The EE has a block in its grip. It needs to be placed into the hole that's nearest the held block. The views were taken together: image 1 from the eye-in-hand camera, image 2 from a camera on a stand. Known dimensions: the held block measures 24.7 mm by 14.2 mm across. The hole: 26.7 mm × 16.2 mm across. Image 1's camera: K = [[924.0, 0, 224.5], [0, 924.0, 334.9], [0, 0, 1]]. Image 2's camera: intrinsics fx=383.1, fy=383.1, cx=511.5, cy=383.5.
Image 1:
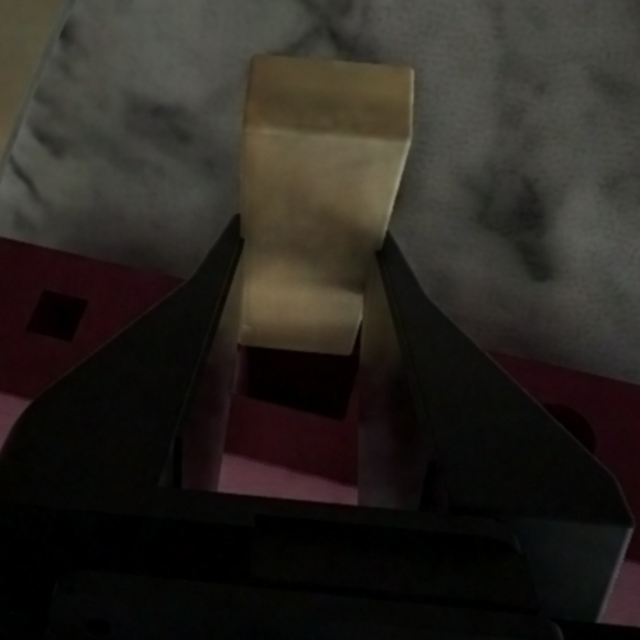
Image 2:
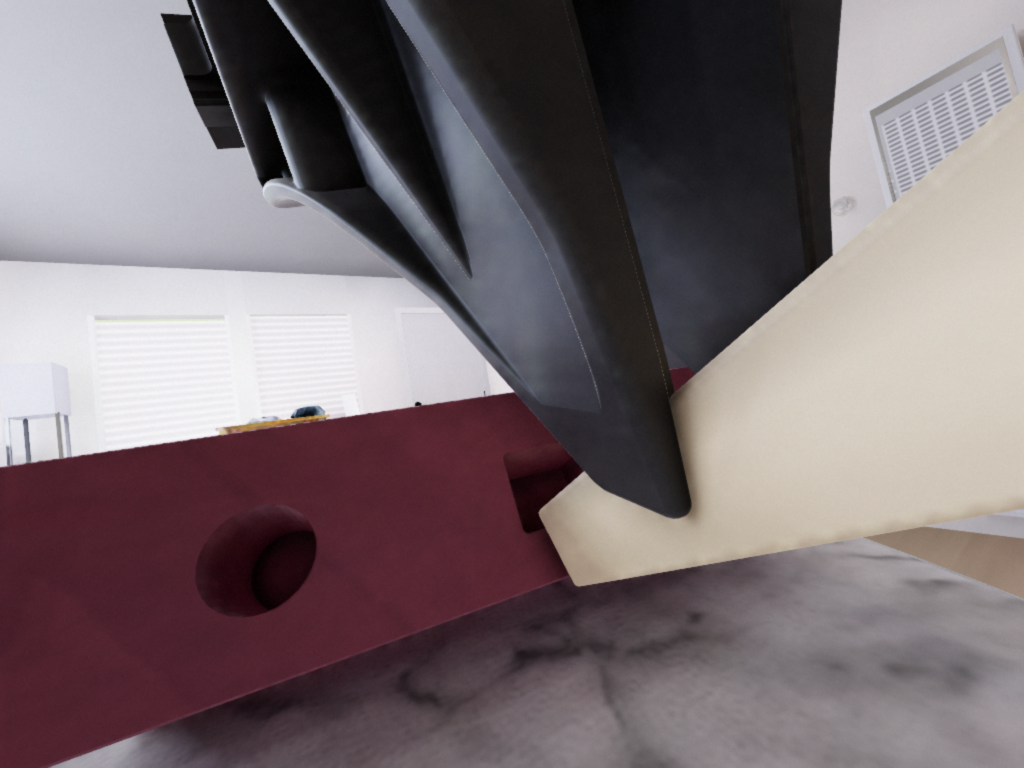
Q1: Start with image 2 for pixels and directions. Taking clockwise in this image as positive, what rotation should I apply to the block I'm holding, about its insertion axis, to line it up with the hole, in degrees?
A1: +10°
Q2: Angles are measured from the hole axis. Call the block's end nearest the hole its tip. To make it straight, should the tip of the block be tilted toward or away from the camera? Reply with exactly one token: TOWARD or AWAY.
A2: TOWARD
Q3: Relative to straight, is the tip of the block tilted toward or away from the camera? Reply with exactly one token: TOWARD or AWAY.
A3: AWAY
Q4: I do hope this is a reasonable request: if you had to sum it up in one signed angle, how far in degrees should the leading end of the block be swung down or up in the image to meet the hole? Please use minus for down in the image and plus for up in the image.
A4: +3°
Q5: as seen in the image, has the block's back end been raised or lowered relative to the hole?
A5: it's been raised.
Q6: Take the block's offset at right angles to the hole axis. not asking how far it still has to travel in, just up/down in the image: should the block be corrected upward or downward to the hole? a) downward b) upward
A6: b
